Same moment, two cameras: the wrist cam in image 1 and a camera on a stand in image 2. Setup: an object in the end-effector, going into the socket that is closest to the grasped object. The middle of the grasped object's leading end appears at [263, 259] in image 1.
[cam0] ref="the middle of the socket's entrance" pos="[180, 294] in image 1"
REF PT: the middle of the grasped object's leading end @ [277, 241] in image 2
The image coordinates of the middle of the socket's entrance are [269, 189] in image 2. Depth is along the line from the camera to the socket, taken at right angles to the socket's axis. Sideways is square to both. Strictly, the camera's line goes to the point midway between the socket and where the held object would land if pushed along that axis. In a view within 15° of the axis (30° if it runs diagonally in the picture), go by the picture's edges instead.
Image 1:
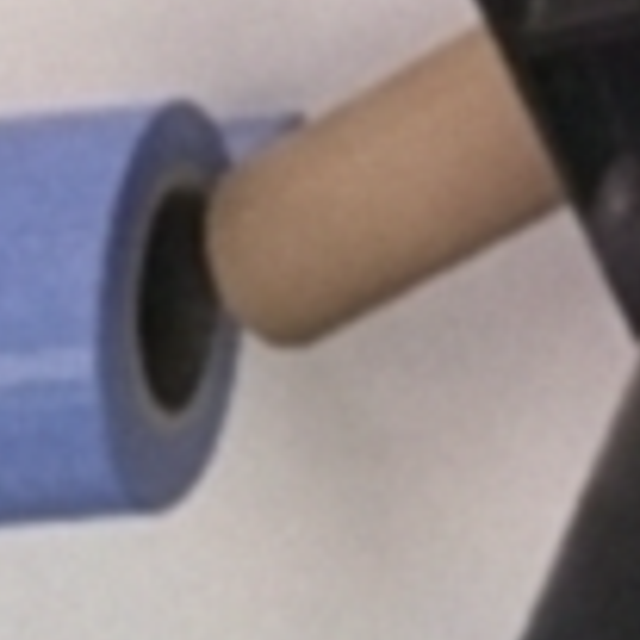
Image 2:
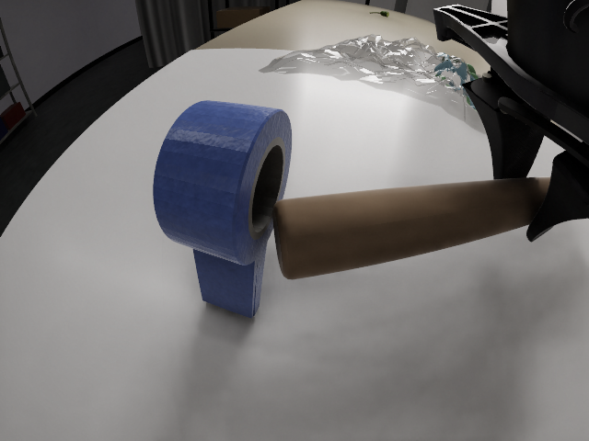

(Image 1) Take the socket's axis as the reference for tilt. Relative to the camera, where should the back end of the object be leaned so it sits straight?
Away from the camera

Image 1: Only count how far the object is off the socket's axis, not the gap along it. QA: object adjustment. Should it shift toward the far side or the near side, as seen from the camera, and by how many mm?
Near side, 15.7 mm

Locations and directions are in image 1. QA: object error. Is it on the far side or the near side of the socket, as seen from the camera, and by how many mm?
Far side, 15.7 mm

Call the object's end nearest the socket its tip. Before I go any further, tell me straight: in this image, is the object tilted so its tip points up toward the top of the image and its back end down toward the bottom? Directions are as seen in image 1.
No

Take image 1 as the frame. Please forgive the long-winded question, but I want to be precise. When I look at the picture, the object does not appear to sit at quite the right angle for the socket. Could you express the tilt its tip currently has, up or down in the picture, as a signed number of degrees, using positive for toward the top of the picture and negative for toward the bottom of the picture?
-19°

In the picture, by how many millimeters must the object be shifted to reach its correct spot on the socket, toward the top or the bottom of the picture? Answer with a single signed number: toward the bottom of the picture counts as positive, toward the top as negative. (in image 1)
+3.3 mm

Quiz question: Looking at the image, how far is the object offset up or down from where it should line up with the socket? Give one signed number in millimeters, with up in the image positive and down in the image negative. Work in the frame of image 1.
+3.3 mm

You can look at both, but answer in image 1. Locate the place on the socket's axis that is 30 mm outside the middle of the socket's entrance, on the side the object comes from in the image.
[409, 274]

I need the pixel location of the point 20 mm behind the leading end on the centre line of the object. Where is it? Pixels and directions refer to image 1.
[375, 196]

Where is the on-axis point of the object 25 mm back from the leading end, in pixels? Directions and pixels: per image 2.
[350, 230]

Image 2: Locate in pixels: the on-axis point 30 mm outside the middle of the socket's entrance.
[367, 213]

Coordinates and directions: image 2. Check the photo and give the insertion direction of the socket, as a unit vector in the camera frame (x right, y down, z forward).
[-0.96, -0.25, 0.14]

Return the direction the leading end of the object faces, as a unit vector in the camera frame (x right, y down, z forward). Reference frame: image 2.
[-0.98, 0.13, -0.15]

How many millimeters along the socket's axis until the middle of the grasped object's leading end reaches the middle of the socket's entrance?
5.3 mm

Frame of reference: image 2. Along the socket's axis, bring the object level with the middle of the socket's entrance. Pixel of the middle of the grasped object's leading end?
[261, 236]

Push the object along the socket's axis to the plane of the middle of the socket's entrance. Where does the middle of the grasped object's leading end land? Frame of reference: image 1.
[225, 263]

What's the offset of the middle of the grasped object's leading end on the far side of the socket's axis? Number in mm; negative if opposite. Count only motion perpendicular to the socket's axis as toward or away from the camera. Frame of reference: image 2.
5.7

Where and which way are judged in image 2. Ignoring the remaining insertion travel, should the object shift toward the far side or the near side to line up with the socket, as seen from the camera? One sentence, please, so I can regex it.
It should shift toward the near side.
